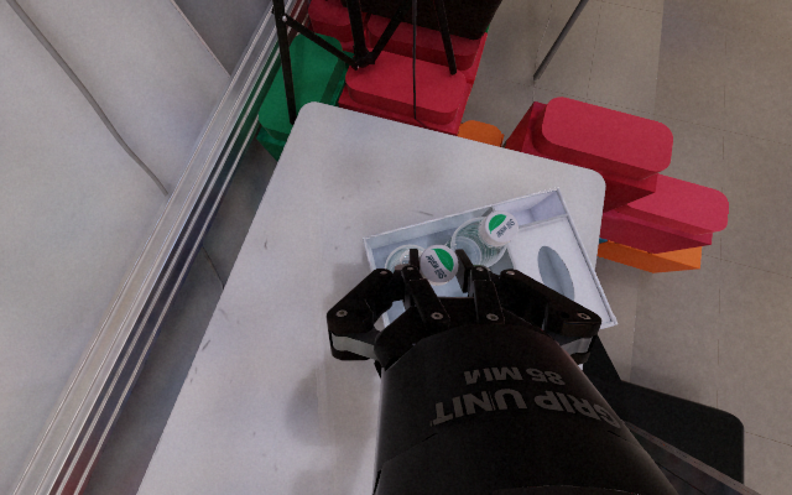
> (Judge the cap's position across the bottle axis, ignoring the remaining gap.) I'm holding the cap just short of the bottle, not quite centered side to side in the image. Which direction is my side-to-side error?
Rightward.
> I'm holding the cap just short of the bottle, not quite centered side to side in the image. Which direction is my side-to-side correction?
Leftward.
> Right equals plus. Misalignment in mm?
19.1 mm
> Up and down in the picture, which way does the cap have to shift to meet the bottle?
Up
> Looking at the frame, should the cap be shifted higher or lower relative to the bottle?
Higher
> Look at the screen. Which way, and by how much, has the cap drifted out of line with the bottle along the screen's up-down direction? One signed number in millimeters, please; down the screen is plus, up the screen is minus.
+6.1 mm
